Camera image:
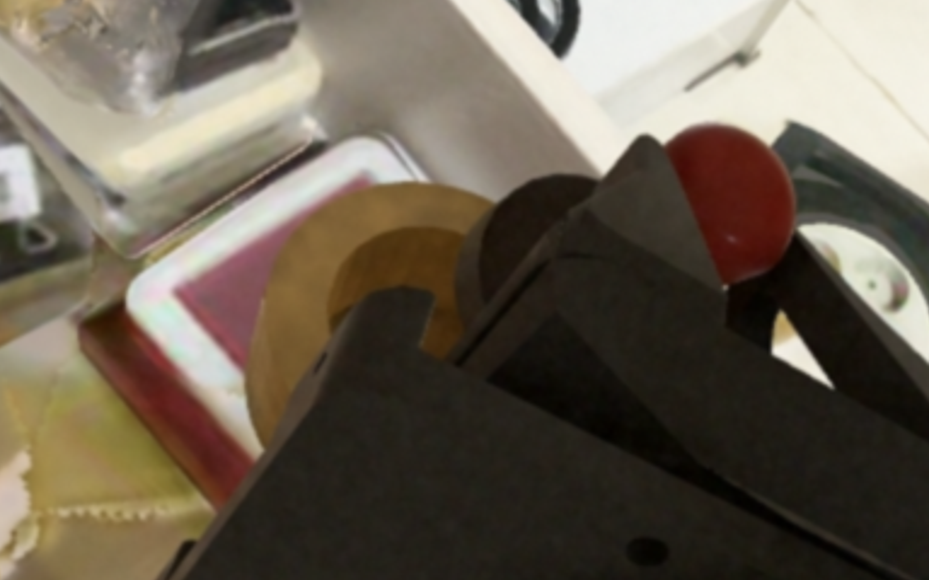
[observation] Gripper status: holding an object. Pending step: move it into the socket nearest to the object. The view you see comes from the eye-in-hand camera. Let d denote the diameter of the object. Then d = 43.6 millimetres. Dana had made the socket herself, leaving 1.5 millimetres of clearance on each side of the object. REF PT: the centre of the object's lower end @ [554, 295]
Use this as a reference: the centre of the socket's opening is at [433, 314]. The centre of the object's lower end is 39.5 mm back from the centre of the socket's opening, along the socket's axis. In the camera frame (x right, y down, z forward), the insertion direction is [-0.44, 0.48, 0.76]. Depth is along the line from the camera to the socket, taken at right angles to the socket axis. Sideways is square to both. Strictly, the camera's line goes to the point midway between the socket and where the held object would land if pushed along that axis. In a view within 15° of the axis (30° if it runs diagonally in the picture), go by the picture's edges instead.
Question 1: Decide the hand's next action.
Swing the object's back end 13° left and 6° farther from the camera, pivoting on its lower end. Shift the object 19.9 mm left and 4.4 mm farther from the camera. Then push it straight in.
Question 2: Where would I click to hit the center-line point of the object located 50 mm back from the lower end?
[683, 223]
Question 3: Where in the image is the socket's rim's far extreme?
[480, 242]
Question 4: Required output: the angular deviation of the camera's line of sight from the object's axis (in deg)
30°
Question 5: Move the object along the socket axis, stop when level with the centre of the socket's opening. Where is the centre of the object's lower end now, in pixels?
[501, 371]
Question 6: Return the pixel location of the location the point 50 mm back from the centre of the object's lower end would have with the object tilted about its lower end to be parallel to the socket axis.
[643, 165]
